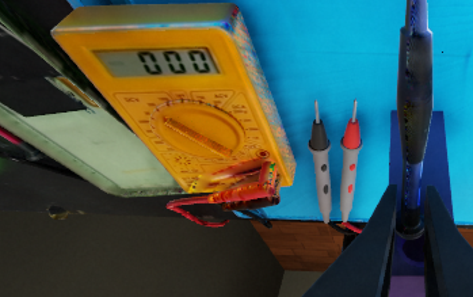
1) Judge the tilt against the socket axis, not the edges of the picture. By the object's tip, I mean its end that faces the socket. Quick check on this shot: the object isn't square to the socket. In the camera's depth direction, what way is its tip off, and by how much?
Toward the camera, 11°
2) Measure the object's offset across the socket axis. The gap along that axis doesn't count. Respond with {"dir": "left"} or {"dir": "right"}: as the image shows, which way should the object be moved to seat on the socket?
{"dir": "right"}
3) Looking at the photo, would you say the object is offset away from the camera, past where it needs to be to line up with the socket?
Yes
